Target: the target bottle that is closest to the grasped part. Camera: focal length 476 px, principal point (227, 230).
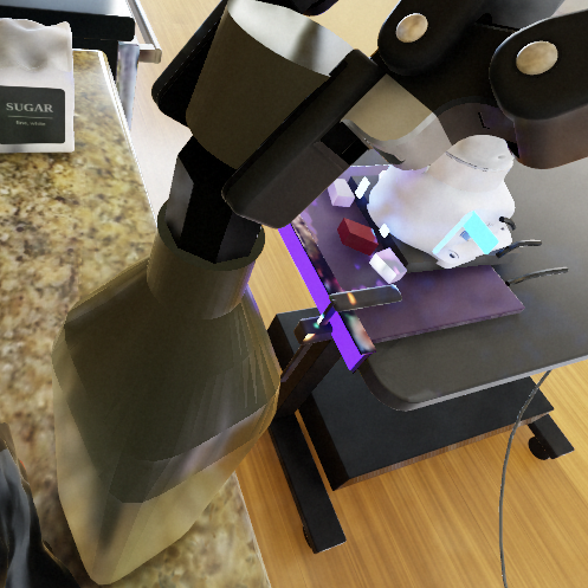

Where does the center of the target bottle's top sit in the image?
(232, 163)
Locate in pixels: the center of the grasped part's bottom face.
(249, 137)
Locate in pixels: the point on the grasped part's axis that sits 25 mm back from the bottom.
(298, 38)
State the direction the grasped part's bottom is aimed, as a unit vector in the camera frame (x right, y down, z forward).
[-0.37, 0.69, 0.63]
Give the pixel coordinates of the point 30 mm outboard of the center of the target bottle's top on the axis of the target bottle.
(269, 46)
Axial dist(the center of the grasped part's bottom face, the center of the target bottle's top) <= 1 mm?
No
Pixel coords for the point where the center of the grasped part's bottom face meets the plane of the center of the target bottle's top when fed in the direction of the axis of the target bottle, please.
(242, 159)
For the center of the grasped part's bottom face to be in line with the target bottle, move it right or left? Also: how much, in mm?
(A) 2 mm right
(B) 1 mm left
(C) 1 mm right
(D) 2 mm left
D
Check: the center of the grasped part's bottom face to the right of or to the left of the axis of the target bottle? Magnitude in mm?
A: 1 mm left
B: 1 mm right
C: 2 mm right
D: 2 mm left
C
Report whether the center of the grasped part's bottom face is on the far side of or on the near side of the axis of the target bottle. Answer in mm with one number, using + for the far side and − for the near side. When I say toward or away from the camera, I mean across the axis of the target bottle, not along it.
3
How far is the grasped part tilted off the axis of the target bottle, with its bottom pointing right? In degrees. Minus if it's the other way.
-7.5
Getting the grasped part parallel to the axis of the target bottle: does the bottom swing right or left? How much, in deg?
Right, 7.5°
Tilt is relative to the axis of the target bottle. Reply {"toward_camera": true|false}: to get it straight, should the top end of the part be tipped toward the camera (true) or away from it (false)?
{"toward_camera": true}
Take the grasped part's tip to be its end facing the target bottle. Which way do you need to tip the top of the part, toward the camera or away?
toward
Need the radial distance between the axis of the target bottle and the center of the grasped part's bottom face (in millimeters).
3 mm
